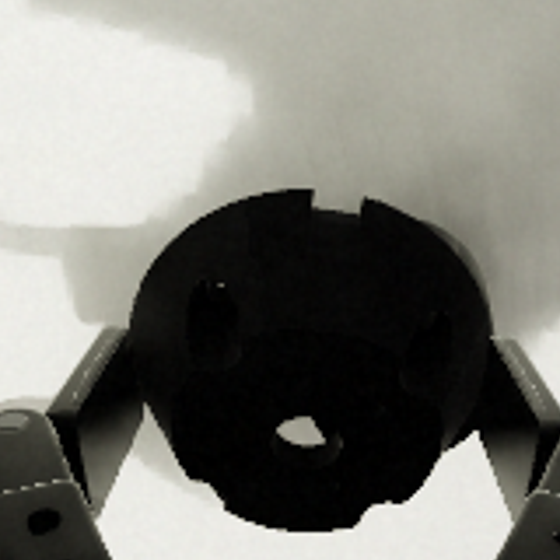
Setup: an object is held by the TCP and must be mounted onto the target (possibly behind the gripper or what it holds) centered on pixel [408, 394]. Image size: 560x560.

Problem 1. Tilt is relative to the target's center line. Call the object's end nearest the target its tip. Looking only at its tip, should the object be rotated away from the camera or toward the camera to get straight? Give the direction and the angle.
Toward the camera, 2°
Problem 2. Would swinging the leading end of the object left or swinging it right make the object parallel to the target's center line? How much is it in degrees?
Left, 5 deg
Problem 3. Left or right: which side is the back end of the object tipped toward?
Left
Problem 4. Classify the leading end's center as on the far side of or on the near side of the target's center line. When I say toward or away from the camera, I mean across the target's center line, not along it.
Near side
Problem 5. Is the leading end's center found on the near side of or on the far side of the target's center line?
Near side
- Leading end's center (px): x=308, y=363
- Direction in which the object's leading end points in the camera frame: [-0.02, -0.45, 0.90]
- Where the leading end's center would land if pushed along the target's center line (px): x=303, y=324
